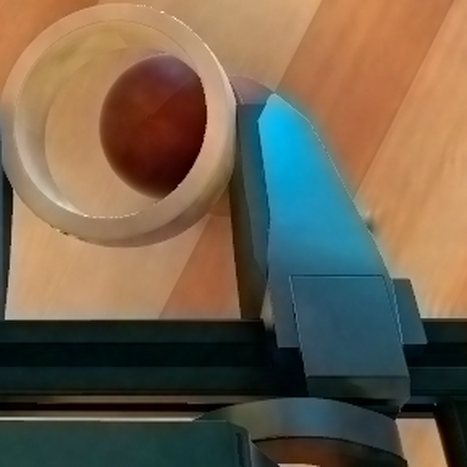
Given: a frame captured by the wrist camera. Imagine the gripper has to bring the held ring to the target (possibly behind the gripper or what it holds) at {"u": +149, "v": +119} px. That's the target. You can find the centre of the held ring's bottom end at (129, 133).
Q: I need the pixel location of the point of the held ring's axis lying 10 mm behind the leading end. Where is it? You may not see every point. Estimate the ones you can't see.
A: (115, 122)

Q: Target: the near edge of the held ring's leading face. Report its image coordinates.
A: (236, 165)

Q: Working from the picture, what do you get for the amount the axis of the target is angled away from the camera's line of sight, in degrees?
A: 18

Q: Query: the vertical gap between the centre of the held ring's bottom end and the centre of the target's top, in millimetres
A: 4

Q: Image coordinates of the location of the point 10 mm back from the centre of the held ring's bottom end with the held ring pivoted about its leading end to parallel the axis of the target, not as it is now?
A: (111, 128)

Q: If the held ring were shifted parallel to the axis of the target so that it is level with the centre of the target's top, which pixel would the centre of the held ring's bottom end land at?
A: (136, 135)

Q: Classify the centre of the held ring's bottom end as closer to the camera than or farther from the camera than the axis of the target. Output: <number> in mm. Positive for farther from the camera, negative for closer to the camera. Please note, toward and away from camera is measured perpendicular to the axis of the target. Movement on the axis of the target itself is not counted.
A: 2

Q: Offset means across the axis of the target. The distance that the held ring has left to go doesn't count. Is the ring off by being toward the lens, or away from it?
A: Away from the lens, 2 mm.

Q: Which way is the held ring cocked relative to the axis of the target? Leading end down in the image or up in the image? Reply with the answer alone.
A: down

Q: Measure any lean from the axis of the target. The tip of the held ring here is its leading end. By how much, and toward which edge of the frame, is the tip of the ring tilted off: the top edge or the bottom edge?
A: 8° toward the bottom edge

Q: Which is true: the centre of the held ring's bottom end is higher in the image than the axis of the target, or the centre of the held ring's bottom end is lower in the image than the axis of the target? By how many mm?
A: 4 mm lower

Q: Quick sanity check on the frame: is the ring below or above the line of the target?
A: Below

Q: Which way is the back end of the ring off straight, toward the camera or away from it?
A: Toward the camera, by 2°.

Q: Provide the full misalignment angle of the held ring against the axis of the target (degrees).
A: 8
